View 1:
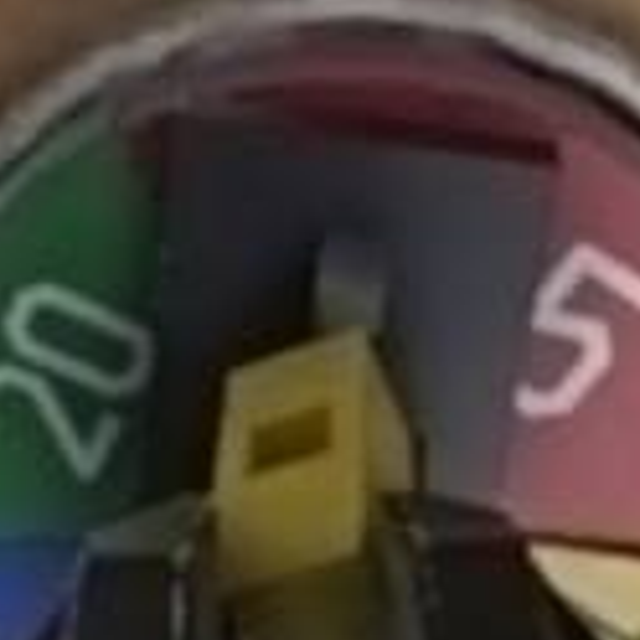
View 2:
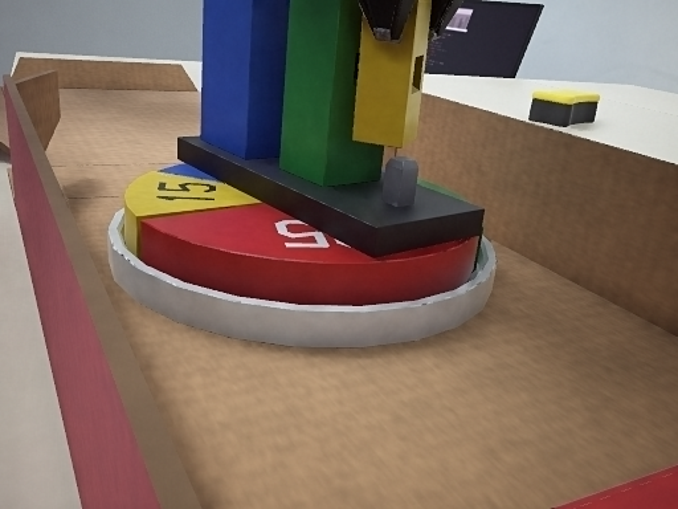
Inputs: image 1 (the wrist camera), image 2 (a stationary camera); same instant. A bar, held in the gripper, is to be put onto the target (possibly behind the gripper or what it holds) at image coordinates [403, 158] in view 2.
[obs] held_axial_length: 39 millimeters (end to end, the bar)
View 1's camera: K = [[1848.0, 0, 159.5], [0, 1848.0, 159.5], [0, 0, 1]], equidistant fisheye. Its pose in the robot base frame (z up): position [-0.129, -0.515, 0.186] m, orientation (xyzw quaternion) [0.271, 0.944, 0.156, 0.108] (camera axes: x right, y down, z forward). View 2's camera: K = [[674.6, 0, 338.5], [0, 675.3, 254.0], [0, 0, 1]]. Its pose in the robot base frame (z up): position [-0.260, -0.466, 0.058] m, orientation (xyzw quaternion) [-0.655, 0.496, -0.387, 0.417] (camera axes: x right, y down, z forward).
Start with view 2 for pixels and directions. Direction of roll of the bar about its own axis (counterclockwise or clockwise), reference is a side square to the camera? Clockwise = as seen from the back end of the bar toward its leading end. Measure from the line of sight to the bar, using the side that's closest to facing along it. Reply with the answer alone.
Clockwise
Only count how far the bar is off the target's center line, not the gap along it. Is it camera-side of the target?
No.
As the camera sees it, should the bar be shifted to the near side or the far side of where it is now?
the near side
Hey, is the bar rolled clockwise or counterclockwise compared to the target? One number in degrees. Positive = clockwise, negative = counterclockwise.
-29.6
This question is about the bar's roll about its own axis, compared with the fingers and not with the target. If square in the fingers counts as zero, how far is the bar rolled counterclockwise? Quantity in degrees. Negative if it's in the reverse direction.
19.9
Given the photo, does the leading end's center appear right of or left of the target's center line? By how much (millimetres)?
5.5 mm left
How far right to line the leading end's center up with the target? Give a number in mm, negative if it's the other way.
5.5
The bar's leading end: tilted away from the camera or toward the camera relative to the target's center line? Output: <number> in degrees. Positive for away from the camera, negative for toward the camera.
1.8
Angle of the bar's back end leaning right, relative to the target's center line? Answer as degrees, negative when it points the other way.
-0.9
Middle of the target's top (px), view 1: (349, 313)
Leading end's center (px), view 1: (320, 407)
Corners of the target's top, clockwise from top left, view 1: (324, 283), (383, 291), (374, 343), (316, 335)
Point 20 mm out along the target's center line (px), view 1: (343, 409)
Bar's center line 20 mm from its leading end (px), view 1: (318, 511)
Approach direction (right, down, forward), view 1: [0.12, -0.35, 0.93]
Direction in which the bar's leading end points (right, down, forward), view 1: [0.09, -0.35, 0.93]
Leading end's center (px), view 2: (384, 139)
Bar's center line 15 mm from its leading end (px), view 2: (390, 83)
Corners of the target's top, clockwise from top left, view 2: (387, 156), (403, 155), (418, 160), (403, 161)
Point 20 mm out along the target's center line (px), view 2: (413, 80)
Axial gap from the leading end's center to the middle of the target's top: 2.9 mm
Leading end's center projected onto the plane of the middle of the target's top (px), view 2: (383, 150)
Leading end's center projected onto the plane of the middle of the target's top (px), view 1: (321, 394)
